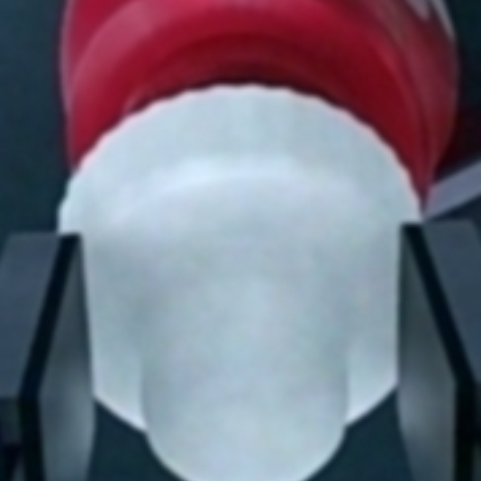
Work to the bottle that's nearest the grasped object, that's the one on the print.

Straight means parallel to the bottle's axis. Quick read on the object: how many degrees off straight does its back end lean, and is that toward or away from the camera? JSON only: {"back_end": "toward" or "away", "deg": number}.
{"back_end": "away", "deg": 14}
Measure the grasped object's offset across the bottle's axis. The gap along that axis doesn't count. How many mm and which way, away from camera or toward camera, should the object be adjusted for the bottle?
2.4 mm toward the camera.
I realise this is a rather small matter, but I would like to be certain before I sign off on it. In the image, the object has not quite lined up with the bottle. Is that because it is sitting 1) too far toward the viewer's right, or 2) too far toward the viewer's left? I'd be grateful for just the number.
1
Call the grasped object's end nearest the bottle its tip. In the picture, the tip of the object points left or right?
left
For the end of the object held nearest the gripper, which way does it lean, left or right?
right
